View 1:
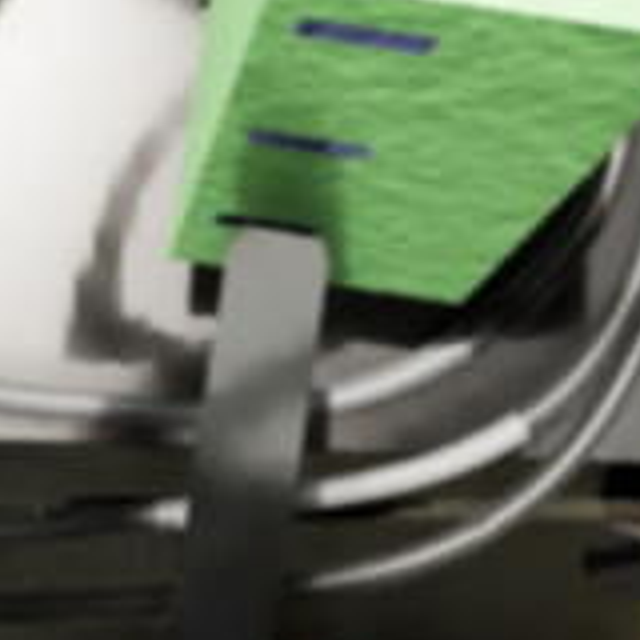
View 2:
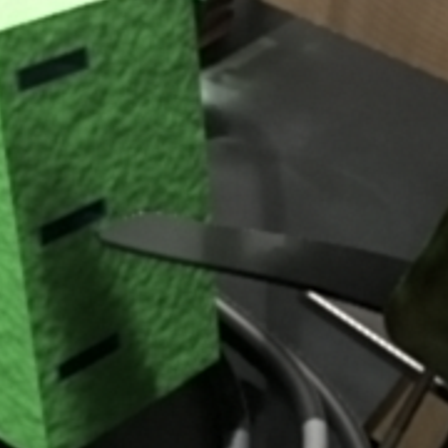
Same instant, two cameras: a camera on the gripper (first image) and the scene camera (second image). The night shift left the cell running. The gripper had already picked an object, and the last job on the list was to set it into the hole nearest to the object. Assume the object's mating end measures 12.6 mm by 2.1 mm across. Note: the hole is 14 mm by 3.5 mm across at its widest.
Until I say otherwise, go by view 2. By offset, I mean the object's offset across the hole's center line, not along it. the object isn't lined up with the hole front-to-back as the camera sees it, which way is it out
forward, toward the camera
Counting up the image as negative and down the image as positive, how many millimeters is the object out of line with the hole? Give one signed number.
-1.9 mm
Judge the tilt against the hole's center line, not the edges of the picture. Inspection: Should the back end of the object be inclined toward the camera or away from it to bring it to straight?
The back end should be inclined 2° away from the camera.
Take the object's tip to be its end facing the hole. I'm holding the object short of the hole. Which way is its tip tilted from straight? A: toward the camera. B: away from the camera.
B
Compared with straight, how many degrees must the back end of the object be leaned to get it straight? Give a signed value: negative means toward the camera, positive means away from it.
+2°
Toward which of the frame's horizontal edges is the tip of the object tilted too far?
Toward the bottom edge
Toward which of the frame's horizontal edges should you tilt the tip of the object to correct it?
Toward the top edge
